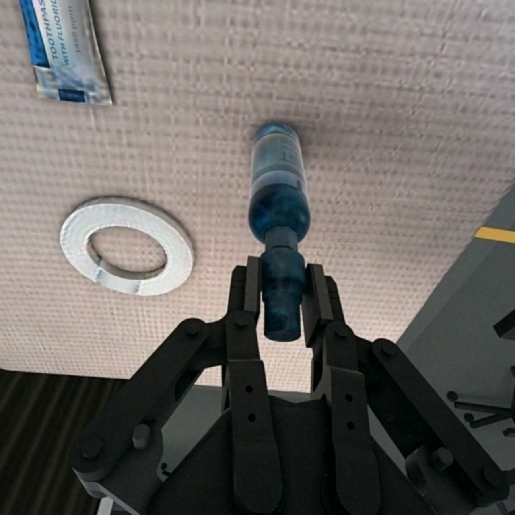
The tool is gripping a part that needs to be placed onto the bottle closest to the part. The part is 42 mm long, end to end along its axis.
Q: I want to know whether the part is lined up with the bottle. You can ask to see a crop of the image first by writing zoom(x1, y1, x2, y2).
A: zoom(210, 220, 360, 370)
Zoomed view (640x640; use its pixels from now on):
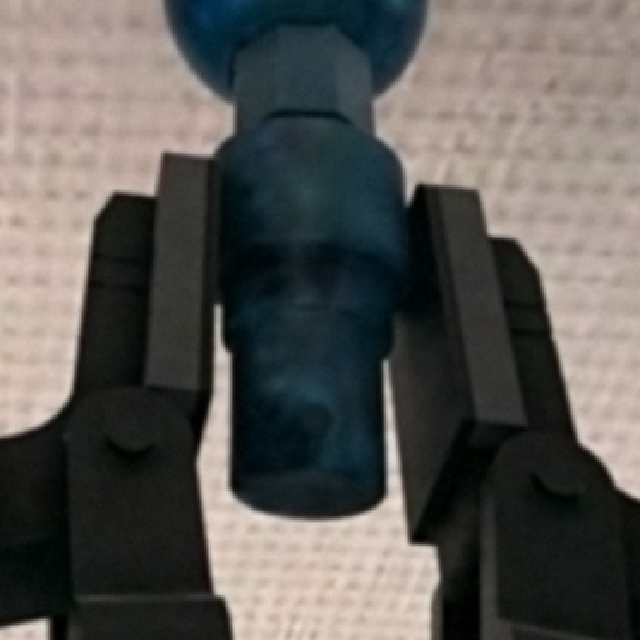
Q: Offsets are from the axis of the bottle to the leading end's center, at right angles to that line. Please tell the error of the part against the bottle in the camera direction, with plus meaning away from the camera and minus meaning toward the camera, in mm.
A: -2 mm
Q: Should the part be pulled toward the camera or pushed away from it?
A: pushed
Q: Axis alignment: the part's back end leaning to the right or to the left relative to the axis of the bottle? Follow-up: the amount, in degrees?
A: 3° left
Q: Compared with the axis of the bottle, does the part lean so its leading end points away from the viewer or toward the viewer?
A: toward
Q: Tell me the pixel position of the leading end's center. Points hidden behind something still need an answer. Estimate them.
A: (306, 170)
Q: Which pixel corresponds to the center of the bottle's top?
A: (303, 164)
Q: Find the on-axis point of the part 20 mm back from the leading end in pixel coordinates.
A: (303, 314)
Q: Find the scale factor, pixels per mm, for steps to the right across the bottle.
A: 7.9
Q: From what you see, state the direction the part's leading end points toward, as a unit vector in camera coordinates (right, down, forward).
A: [0.06, -0.83, 0.56]
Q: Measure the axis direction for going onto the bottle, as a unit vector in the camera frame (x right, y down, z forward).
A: [0.02, -0.69, 0.73]
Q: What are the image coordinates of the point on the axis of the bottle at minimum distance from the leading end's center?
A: (304, 183)
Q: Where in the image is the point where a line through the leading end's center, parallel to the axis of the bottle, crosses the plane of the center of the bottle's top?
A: (305, 150)
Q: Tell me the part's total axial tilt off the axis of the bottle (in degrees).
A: 13
